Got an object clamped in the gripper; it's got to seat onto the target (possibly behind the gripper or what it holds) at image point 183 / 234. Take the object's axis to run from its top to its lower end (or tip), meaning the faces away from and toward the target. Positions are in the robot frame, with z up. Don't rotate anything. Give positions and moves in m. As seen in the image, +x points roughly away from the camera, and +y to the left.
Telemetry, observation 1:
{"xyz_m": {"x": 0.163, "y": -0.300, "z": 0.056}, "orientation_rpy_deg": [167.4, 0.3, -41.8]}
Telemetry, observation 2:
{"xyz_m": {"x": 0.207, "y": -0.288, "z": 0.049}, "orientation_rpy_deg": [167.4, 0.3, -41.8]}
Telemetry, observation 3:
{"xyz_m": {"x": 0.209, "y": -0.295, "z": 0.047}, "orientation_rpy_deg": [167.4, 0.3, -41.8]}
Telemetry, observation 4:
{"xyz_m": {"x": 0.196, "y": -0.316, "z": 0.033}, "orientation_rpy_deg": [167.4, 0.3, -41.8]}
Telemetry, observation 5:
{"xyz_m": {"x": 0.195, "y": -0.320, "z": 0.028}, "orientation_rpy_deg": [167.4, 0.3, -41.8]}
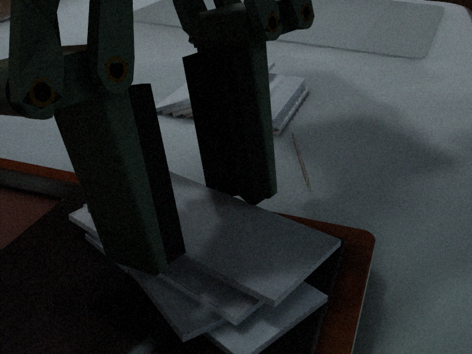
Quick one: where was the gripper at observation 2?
{"x": 0.207, "y": -0.288, "z": 0.049}
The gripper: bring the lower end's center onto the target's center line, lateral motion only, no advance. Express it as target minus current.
{"x": 0.001, "y": 0.008, "z": 0.000}
